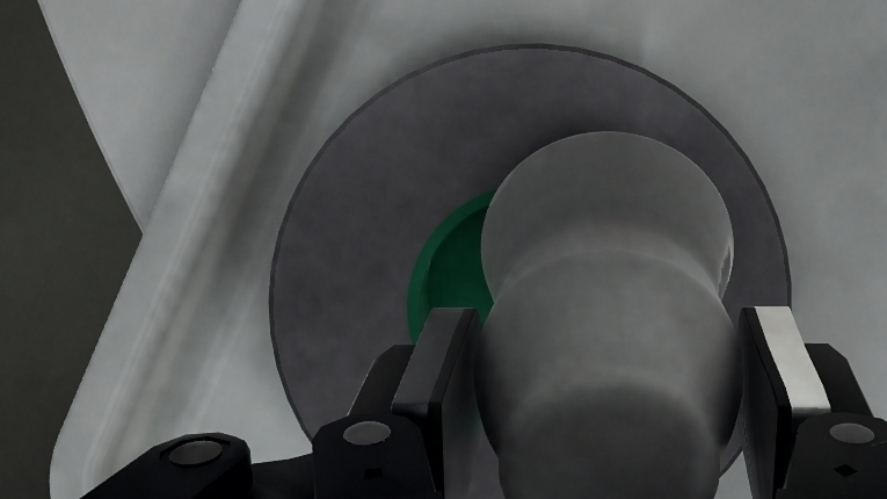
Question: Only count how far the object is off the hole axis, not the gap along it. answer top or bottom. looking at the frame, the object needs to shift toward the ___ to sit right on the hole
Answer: bottom
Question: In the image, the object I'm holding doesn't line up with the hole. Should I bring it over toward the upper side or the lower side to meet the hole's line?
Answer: lower
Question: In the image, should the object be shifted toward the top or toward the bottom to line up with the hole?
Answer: Toward the bottom
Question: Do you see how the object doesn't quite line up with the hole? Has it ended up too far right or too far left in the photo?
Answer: It's ended up too far right.
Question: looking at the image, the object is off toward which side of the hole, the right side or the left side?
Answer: the right side
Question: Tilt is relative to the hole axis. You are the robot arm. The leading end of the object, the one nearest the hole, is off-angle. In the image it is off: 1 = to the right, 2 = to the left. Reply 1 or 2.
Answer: 1
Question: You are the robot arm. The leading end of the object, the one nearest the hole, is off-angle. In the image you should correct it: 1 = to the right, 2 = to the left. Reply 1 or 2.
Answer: 2
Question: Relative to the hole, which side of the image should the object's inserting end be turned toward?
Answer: Left
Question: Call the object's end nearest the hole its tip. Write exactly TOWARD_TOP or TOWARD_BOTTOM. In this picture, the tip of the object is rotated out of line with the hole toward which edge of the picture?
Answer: TOWARD_TOP
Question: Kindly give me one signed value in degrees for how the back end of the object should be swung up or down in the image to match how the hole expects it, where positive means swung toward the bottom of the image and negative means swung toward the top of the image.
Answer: -17°
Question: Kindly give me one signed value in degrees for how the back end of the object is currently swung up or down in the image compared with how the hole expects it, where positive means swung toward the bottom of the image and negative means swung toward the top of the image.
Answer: +17°
